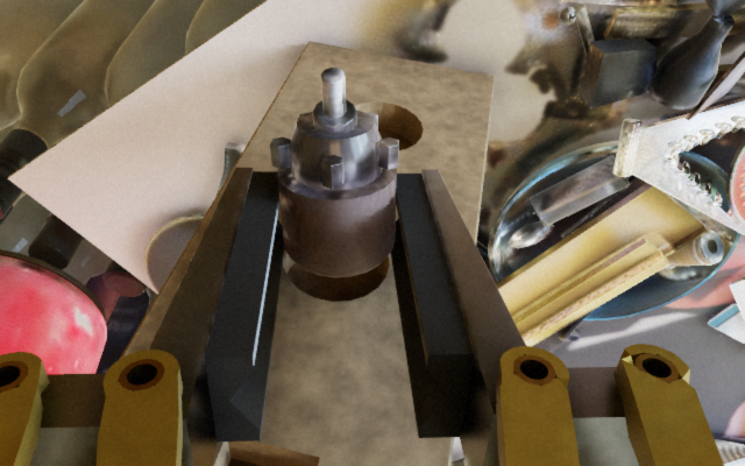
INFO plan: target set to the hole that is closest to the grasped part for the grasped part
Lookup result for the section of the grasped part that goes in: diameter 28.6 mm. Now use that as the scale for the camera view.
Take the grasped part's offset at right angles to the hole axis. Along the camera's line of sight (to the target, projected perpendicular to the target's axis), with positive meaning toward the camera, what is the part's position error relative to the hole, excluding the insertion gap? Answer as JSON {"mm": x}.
{"mm": 3.1}

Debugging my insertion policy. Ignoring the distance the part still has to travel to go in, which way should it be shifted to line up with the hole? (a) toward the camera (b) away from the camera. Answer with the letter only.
b

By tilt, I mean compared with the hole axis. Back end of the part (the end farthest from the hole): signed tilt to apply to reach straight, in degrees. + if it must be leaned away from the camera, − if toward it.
-12°

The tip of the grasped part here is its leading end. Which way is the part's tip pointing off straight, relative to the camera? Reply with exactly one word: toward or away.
toward

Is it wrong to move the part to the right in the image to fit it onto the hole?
Yes

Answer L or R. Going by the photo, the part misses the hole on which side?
R

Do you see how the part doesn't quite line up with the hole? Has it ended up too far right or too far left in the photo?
It's ended up too far right.

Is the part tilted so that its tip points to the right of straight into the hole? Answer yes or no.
yes

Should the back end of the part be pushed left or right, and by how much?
Right, 5°

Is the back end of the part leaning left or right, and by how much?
Left, 5°
